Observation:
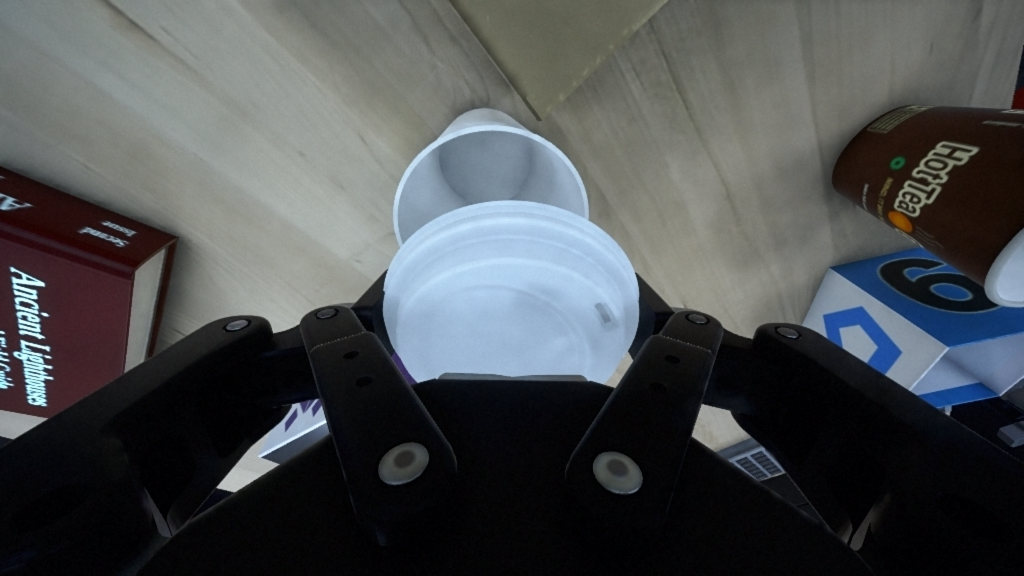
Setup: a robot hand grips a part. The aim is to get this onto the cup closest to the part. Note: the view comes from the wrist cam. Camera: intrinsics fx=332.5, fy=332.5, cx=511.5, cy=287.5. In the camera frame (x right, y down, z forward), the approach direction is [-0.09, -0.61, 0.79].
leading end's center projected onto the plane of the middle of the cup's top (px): [502, 258]
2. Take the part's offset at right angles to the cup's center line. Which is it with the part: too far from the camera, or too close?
Too far from the camera, 13.7 mm.
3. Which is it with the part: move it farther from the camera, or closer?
Move it closer to the camera, 13.7 mm.
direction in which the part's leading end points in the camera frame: [0.01, -0.61, 0.79]
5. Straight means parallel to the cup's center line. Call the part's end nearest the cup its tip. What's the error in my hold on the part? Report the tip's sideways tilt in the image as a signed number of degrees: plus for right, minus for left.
6°
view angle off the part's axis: 43°
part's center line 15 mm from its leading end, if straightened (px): [515, 353]
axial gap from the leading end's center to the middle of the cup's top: 3.76 cm
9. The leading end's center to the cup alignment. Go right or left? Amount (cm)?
left, 0.24 cm
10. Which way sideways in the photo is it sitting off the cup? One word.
right
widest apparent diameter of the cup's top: 196 px
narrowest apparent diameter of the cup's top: 177 px
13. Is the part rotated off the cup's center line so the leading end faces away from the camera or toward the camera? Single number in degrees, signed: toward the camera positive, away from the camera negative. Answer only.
-1
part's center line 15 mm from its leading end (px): [510, 353]
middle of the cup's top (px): [493, 229]
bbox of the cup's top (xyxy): [392, 125, 588, 302]
